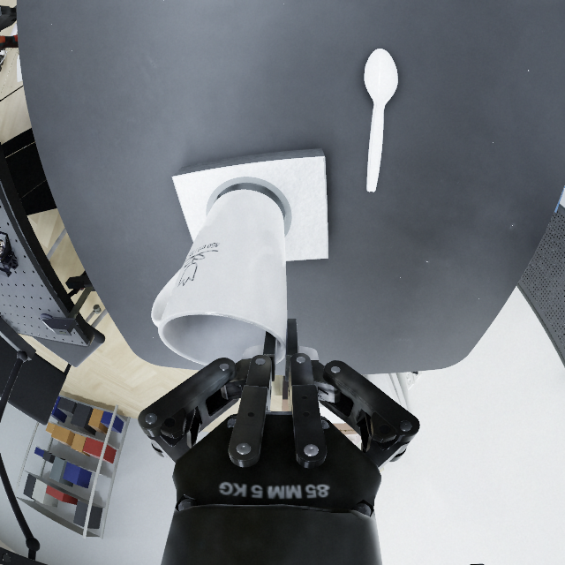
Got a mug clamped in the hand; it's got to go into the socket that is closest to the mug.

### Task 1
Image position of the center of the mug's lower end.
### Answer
[246, 219]
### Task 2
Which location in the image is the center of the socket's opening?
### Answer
[248, 217]
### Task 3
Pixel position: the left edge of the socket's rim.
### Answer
[212, 208]
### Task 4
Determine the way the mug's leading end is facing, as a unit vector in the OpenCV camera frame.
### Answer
[0.04, -0.78, 0.62]
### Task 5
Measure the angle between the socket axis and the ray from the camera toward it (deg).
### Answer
30 degrees
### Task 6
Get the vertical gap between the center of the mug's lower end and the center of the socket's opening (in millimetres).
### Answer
12.1 mm
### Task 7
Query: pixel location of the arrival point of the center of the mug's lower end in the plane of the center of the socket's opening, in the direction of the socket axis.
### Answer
[248, 213]
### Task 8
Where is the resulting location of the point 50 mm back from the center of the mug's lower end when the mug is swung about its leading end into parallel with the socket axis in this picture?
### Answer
[238, 250]
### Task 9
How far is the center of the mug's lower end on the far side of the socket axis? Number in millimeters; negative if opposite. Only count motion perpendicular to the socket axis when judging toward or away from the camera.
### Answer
-3.9
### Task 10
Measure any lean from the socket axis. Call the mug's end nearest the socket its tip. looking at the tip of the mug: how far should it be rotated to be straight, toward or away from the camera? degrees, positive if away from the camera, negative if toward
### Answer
+9°
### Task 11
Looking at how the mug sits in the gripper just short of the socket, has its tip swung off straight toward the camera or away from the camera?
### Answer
Its tip has swung 9° toward the camera.
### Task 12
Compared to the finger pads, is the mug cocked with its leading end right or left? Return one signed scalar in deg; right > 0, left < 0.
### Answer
1
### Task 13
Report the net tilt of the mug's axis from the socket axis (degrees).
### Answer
10 degrees
